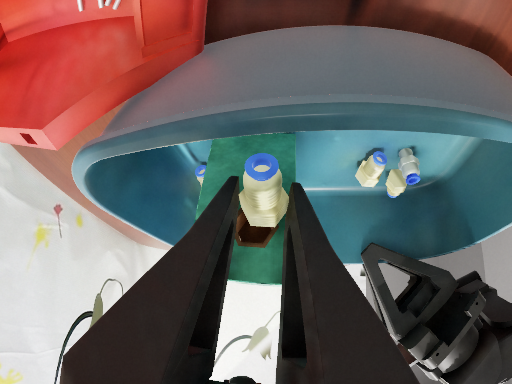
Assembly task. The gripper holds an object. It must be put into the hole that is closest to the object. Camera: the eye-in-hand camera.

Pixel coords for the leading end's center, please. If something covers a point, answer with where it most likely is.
(264, 209)
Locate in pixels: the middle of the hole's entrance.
(253, 225)
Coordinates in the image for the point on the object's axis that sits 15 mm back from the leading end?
(262, 185)
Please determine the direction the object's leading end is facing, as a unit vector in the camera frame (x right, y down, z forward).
[0.07, 0.60, 0.80]
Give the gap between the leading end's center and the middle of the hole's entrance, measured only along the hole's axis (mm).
20.2
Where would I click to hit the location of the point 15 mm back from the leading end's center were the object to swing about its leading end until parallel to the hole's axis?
(262, 192)
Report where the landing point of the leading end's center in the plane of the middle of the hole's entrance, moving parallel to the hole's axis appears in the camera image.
(265, 224)
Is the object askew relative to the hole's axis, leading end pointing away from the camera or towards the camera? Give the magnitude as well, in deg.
10° towards
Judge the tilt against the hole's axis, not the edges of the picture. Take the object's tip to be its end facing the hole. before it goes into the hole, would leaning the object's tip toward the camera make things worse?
yes
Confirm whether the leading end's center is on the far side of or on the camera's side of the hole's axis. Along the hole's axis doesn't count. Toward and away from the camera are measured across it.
camera's side
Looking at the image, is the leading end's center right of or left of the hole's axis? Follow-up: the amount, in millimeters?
5.9 mm right
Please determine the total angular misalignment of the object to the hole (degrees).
10
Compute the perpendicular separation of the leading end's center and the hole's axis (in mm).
6.0
